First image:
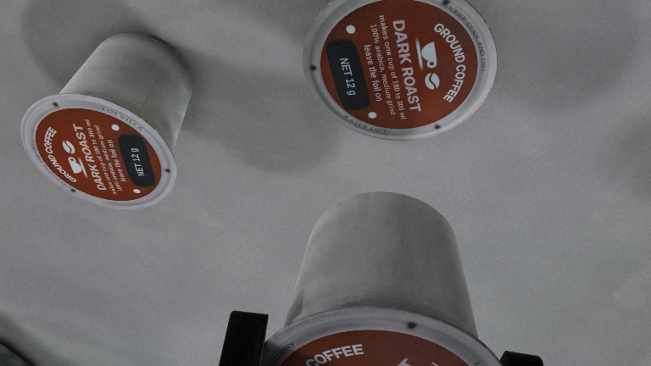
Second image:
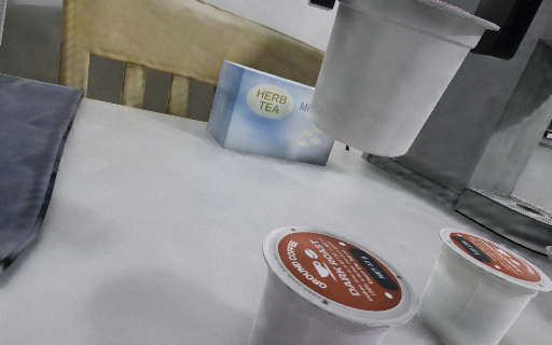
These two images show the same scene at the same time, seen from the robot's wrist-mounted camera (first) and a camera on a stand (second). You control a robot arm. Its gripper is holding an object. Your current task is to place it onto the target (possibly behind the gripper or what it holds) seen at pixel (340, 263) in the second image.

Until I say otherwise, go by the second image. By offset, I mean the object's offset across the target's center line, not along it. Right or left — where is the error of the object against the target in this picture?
Left

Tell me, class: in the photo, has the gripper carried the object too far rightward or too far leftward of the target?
It has carried it too far leftward.

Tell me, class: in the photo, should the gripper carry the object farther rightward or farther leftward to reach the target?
It should carry it farther rightward.

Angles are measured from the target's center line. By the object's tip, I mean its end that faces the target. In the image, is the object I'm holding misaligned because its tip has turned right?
No

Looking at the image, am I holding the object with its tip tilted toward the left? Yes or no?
Yes

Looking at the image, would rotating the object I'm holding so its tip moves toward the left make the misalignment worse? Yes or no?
Yes

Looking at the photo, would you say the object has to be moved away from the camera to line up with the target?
No

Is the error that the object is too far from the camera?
Yes

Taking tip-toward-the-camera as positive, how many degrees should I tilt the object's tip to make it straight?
10 degrees

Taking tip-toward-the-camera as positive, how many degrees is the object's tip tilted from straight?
-10 degrees

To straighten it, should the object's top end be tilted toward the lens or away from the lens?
Away from the lens, 10 degrees.
